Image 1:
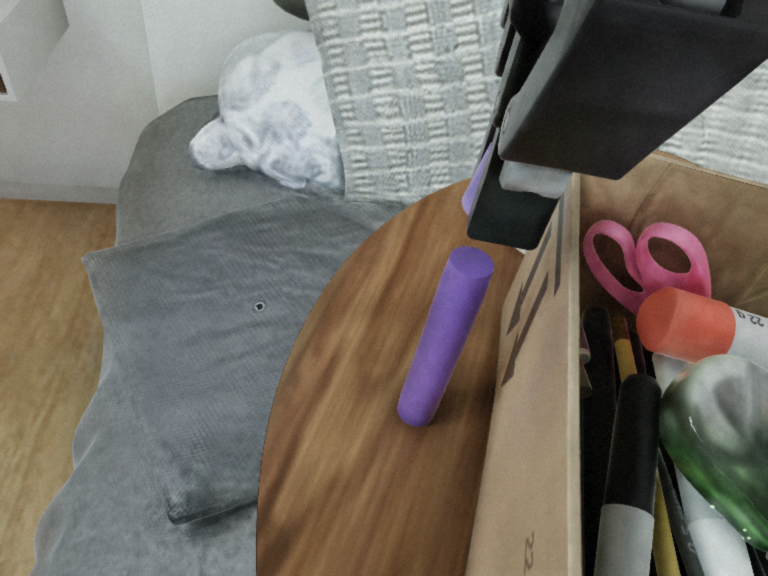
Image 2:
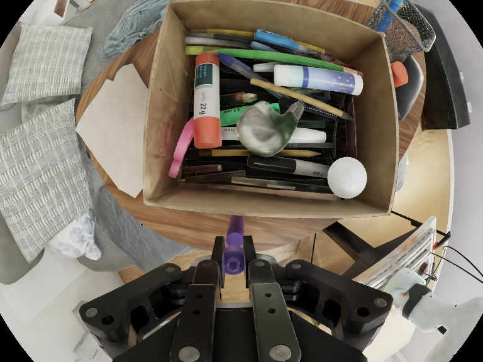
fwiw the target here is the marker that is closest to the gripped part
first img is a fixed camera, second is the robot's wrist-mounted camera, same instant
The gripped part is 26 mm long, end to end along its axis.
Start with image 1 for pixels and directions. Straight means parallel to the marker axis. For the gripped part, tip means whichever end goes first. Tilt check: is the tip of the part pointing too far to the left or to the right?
left
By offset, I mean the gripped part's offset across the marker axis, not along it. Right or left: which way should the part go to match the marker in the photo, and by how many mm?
Right, 2.4 mm
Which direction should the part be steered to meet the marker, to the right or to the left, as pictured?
It should be steered to the right.
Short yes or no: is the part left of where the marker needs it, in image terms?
Yes
